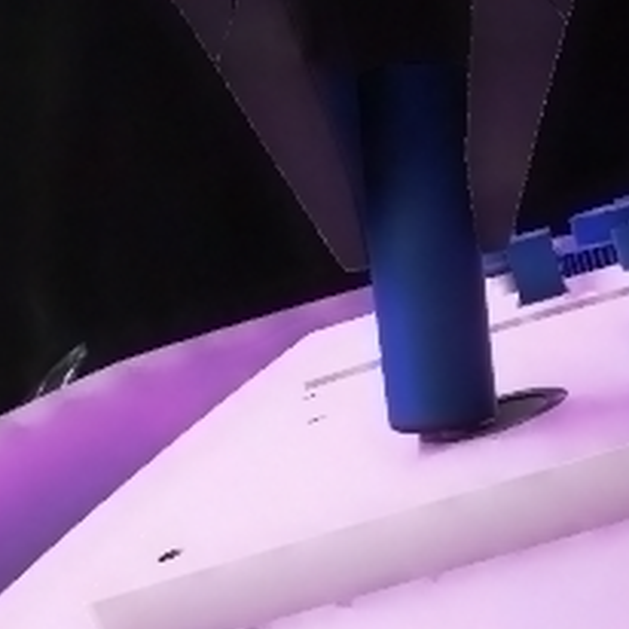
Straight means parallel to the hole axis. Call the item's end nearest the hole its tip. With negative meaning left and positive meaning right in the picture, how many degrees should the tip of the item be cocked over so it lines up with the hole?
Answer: 11°
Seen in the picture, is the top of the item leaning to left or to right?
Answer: right
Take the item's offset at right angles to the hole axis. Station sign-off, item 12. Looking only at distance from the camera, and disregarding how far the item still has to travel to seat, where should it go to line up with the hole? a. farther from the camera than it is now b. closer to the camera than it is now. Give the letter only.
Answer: a
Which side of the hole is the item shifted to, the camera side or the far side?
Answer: The camera side, 3.1 mm.
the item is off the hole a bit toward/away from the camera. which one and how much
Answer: toward, 3.1 mm
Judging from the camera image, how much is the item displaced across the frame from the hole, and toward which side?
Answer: 7.1 mm toward the left
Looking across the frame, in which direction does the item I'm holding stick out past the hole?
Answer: To the left.
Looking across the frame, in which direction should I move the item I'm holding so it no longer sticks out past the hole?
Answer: To the right.
